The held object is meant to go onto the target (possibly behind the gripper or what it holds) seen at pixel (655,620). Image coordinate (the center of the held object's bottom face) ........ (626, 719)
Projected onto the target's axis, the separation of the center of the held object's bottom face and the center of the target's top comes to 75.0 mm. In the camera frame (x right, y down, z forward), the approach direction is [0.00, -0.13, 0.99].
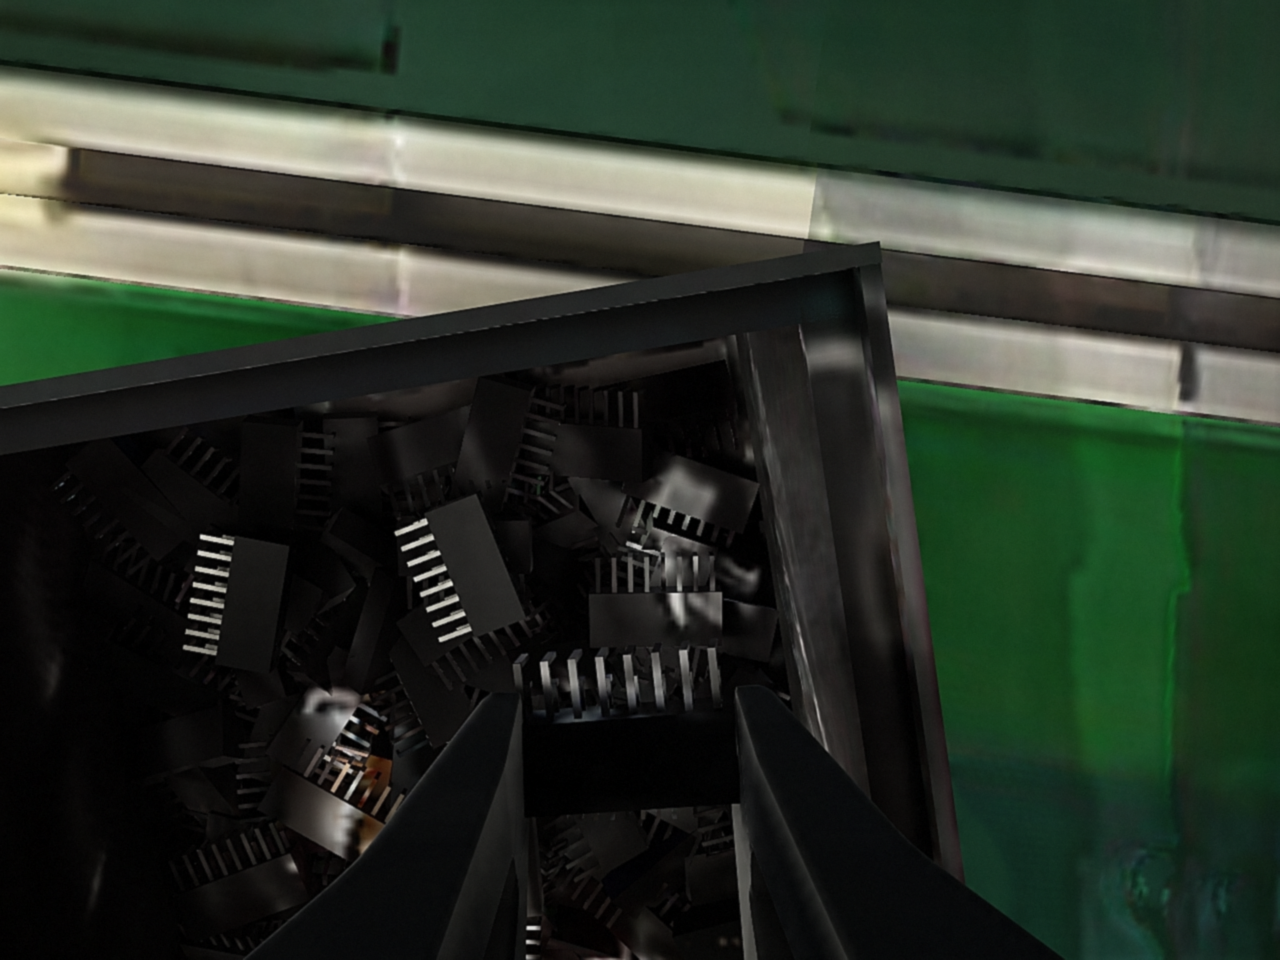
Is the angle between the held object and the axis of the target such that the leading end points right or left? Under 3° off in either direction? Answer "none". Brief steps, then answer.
Leading end at (626, 719)
10 mm back along its center line: (612, 752)
If it were straight, that would be at (625, 756)
The difference has a component of 12.4 px left
At about 11.69 px/mm, that's 12.4 / 11.69 = 1.1 mm
Its tail end leans asin(1.1 / 10) = 6° that way, so its leading end points right
So: right
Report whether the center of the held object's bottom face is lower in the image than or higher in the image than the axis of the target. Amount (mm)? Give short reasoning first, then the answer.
Leading end at (626, 719), target at (655, 620)
Gap along the axis ≈ 75.0 mm
Pushed straight on, it lands at (632, 564)
Its miss has a component of 56.0 px toward the top of the picture
Scale that way ≈ 6.34 px/mm
Offset = 56.0 / 6.34 = 8.8 mm
So: higher, 8.8 mm
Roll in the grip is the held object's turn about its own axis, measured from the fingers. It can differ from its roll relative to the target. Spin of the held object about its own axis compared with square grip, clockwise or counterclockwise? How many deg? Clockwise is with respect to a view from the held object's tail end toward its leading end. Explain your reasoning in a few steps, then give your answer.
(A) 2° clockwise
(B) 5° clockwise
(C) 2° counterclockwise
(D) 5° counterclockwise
Across its leading end, its midline runs from (519, 727) to (736, 711)
Square in the fingers, that would run from (518, 718) to (736, 720)
So it's rolled about 5° counterclockwise
So: D
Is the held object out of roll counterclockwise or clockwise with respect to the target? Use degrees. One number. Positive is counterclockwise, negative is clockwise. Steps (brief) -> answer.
Across its leading end, its midline runs from (519, 727) to (736, 711)
Matched to the target, that would run from (518, 717) to (736, 721)
So it's rolled about 5° counterclockwise
So: 5
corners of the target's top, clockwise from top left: (588, 593), (722, 591), (723, 646), (589, 648)
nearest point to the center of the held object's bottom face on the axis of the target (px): (664, 809)
